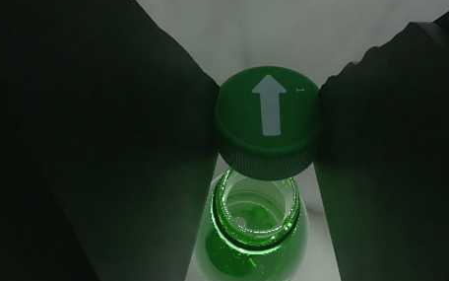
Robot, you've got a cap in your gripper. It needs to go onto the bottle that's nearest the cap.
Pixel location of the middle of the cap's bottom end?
(268, 132)
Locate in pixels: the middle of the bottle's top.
(259, 192)
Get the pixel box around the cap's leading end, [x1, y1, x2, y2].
[215, 92, 321, 181]
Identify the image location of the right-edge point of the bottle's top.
(298, 203)
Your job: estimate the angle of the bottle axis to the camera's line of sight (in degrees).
15.2
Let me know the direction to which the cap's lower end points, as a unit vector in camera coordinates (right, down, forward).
[-0.01, 0.66, 0.75]
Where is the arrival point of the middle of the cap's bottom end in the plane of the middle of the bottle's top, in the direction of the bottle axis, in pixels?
(262, 156)
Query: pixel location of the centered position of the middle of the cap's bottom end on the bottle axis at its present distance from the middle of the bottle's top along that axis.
(265, 173)
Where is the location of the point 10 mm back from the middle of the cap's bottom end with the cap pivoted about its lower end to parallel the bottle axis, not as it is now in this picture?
(272, 115)
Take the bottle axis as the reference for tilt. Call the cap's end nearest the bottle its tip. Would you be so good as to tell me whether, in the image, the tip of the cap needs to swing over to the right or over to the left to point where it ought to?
It needs to swing 6.2° over to the left.
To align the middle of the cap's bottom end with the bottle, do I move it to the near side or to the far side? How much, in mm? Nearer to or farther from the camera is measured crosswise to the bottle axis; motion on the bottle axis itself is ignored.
12 mm to the near side
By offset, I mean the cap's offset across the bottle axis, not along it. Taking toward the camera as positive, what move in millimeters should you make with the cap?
12 mm
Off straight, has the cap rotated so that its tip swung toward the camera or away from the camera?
Toward the camera
